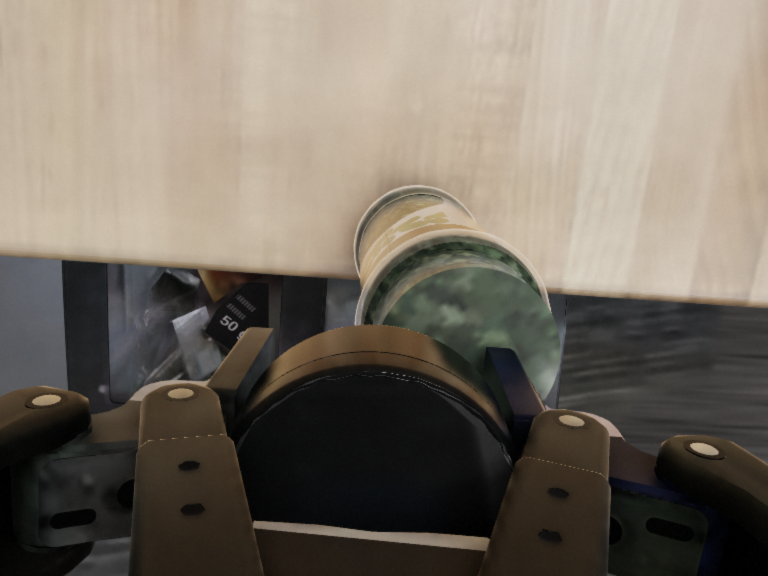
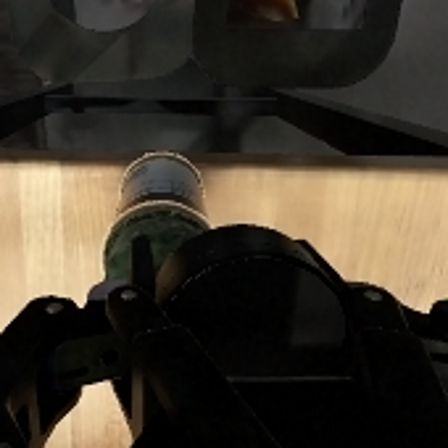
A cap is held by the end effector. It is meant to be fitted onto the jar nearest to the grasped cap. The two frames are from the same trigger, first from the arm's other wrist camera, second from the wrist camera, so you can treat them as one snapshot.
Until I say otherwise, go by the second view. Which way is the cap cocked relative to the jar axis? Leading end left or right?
left
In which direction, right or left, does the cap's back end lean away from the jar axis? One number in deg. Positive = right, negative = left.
3
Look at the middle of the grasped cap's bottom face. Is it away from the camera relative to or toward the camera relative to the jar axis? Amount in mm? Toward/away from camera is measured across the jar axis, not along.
toward, 5.8 mm
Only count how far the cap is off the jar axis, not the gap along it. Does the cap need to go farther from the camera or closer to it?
Farther from the camera, by 5.8 mm.
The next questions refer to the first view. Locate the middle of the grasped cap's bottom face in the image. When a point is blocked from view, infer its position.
(371, 452)
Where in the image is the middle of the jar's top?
(467, 357)
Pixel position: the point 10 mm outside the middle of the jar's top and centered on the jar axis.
(476, 375)
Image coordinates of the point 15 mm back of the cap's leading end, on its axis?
(369, 498)
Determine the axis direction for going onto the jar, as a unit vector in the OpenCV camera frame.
[-0.05, -0.26, 0.96]
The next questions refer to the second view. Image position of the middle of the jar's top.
(161, 286)
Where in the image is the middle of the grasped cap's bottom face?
(235, 303)
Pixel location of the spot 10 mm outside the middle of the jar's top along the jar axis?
(161, 300)
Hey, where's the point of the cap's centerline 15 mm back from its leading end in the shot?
(247, 332)
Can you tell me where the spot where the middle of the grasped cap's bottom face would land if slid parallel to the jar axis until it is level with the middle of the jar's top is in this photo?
(223, 264)
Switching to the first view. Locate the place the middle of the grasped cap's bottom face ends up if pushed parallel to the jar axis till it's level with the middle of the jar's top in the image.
(368, 392)
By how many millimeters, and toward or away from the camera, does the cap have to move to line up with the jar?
2.3 mm toward the camera.
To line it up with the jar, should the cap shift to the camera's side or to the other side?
the camera's side
